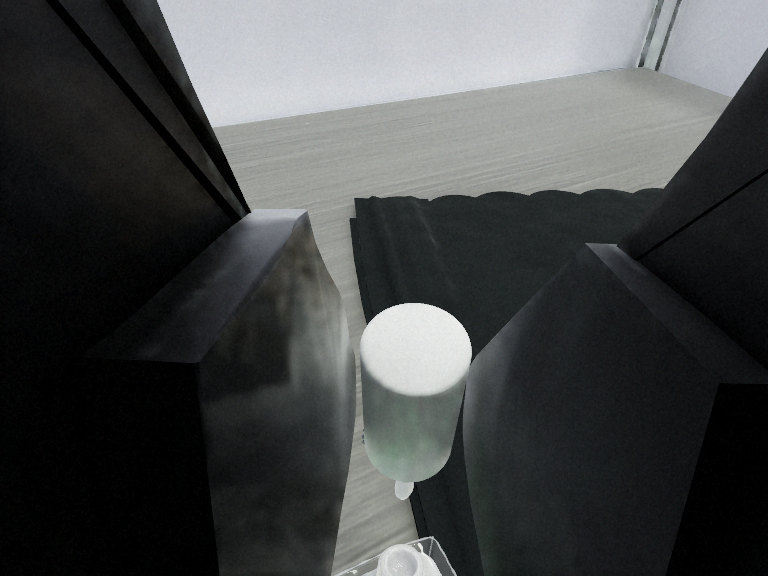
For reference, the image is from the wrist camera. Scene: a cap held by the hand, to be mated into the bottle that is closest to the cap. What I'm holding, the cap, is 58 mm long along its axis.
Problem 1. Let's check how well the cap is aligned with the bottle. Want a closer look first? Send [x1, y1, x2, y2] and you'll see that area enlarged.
[300, 346, 530, 576]
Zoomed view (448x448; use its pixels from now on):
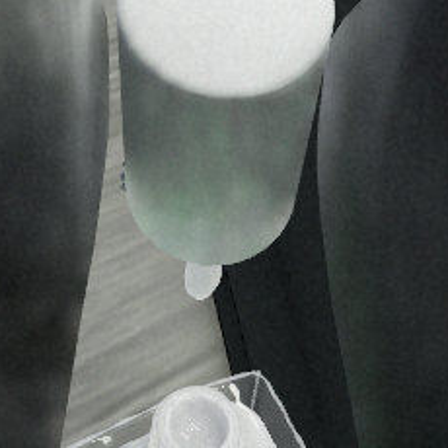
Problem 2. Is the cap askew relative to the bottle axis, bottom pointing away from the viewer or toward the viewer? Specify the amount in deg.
14 deg away
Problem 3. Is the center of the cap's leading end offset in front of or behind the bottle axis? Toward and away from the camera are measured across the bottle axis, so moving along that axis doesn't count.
behind
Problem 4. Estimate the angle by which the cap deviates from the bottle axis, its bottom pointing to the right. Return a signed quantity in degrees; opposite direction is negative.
1
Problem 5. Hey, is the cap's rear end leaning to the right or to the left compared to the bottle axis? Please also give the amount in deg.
1 deg left
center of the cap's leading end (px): (201, 289)
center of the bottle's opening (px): (199, 424)
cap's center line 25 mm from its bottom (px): (209, 192)
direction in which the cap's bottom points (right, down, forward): [0.00, 0.64, 0.77]
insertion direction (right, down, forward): [-0.05, 0.80, 0.60]
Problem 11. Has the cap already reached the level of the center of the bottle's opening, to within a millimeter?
no
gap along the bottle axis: 25.2 mm
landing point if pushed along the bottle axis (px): (187, 408)
